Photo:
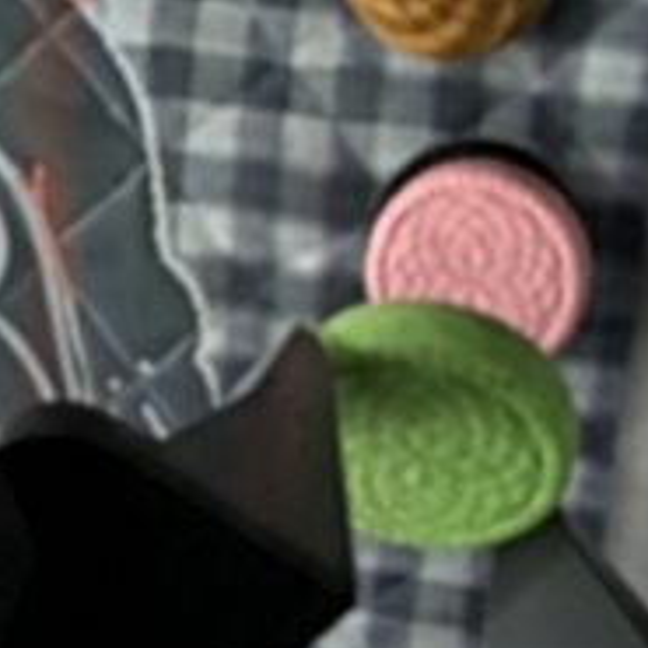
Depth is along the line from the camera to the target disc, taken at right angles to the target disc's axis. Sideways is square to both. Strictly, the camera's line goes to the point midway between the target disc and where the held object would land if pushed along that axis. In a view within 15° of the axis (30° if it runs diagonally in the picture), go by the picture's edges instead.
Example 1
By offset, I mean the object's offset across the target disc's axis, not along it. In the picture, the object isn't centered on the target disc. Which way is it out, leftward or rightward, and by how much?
Rightward, 2.9 mm
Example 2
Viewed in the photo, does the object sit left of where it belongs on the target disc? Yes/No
No
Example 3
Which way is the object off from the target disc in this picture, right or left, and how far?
Right, 2.9 mm
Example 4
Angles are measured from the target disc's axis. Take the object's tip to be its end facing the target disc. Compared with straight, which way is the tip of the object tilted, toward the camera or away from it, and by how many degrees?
Toward the camera, 22°
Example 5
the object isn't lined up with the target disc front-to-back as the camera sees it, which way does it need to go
forward, toward the camera
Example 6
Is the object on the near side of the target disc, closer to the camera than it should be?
No
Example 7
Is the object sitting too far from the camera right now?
Yes
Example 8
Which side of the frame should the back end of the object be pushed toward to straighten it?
Left
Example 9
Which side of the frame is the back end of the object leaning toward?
Right
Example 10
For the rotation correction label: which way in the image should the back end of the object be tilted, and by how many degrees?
Left, 11°
